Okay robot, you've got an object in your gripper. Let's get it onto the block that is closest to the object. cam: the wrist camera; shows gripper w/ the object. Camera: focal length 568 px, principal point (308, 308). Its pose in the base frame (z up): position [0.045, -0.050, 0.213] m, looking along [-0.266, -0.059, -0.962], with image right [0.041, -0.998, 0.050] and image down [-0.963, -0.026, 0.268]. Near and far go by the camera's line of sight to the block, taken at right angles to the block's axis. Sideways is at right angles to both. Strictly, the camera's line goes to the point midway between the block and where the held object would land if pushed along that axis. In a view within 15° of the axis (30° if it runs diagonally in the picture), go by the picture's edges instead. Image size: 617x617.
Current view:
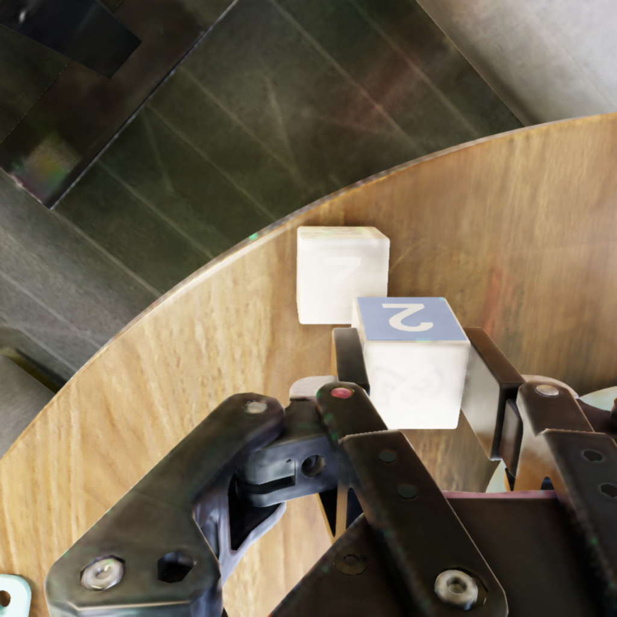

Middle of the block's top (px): (343, 282)
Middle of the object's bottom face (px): (395, 336)
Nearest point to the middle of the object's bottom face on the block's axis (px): (346, 288)
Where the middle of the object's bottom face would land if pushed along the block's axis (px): (390, 328)
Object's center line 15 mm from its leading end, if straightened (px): (405, 352)
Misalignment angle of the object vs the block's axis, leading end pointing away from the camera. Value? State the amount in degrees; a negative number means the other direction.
-9
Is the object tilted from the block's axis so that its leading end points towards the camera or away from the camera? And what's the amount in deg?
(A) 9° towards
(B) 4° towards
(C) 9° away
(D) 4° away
A
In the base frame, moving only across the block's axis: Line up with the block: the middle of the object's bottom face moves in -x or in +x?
+x
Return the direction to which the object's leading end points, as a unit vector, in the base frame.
[0.19, -0.01, -0.98]
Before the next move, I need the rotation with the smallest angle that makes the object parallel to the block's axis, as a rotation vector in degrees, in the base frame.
[1, 11, 0]
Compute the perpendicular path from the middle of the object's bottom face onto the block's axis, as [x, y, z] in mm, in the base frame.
[15.8, 16.8, 0.0]
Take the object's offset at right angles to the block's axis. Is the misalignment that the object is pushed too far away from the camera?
Yes
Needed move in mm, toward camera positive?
22.4 mm
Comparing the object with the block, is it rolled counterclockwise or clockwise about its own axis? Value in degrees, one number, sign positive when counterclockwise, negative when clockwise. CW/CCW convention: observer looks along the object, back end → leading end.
0
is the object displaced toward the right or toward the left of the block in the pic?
toward the right
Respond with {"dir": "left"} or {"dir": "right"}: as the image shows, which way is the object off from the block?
{"dir": "right"}
